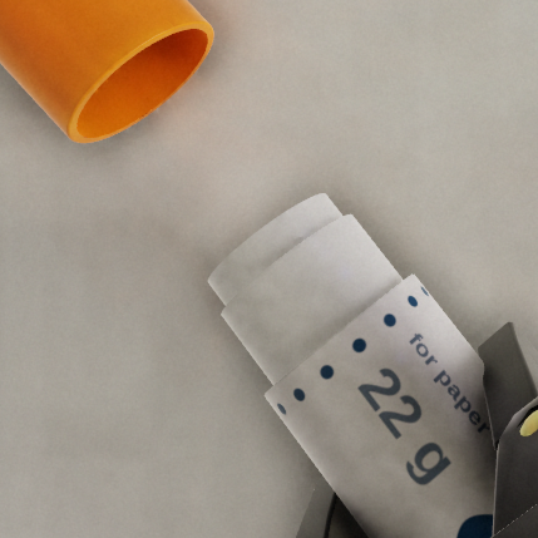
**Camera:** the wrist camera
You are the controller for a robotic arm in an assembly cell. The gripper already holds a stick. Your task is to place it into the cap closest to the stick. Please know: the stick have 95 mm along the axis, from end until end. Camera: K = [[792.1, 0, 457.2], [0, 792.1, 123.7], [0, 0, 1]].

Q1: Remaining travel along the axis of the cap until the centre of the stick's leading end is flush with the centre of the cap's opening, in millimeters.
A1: 31.6 mm

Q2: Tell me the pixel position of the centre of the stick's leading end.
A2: (269,238)

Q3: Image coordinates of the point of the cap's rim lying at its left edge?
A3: (80,136)

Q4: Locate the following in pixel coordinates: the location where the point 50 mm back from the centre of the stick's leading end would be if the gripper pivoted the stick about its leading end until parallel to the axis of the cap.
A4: (499,484)

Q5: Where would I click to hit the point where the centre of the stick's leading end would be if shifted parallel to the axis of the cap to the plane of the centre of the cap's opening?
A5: (128,86)

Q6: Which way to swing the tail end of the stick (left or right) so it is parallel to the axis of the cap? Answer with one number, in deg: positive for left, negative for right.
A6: -5.5

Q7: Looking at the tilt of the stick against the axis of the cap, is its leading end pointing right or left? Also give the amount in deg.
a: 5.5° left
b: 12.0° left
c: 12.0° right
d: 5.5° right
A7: d

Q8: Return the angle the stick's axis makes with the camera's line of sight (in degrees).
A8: 80.6°

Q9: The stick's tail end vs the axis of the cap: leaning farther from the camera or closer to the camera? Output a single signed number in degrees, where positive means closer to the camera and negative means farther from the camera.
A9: +3.6

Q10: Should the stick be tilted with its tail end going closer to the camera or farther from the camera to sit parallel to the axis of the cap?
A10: Farther

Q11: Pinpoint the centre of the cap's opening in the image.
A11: (145,84)

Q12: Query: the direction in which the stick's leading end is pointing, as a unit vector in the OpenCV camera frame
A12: [-0.63, -0.77, 0.13]

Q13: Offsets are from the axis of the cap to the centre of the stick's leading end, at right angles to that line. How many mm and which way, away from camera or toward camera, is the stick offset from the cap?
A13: 3.9 mm toward the camera.

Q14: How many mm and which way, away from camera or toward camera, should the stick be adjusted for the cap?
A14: 3.9 mm away from the camera.

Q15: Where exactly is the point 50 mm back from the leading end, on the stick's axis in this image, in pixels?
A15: (479,513)
